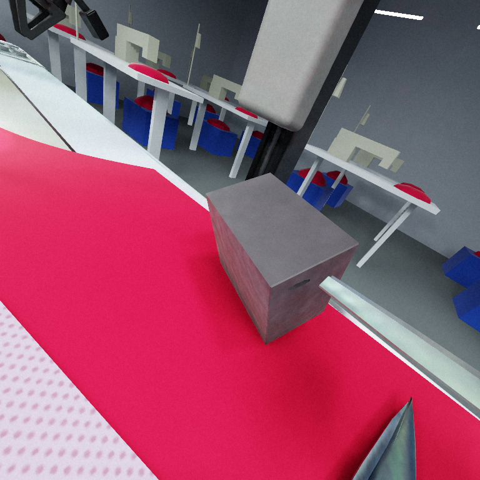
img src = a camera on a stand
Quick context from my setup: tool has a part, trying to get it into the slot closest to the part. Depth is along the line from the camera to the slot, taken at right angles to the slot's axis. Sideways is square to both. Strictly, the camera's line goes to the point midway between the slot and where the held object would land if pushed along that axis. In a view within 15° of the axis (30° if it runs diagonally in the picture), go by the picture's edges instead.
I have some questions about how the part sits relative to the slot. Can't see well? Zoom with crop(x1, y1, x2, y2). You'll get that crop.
crop(270, 230, 450, 410)
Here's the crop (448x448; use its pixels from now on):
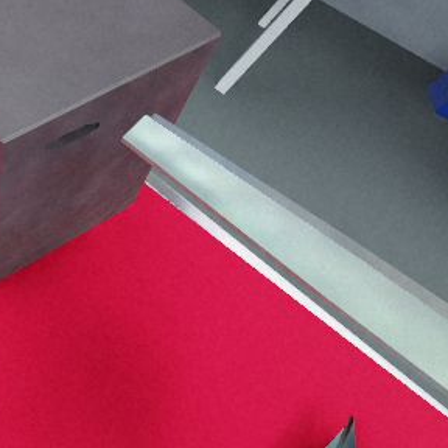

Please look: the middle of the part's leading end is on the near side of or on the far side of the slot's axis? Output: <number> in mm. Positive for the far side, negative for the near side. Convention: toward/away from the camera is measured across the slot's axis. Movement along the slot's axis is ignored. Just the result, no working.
-4.8

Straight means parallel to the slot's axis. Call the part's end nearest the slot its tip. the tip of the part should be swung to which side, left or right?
right

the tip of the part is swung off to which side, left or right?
left

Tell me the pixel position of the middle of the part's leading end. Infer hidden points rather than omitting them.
(136, 125)

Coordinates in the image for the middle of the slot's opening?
(72, 136)

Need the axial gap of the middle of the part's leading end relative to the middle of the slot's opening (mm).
6.0

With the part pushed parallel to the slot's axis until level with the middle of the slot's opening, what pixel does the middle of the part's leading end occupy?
(106, 93)

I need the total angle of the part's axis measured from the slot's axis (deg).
14.6
